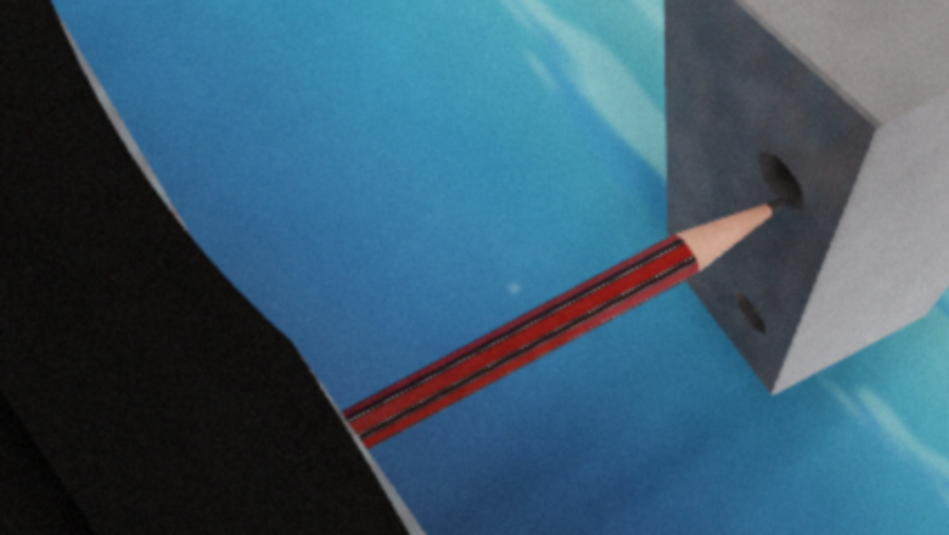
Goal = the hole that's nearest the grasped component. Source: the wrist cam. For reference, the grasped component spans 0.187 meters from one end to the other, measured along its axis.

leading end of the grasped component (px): (791, 197)
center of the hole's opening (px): (780, 180)
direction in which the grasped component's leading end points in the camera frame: [0.88, -0.48, -0.03]
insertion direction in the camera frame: [0.88, -0.48, -0.04]
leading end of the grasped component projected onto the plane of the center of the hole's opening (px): (797, 193)
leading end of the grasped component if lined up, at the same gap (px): (774, 183)

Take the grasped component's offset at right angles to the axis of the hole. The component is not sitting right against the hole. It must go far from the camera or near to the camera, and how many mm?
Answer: Far from the camera, by 2.5 mm.

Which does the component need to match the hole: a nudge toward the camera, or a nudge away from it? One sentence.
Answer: It needs a nudge away from the camera.
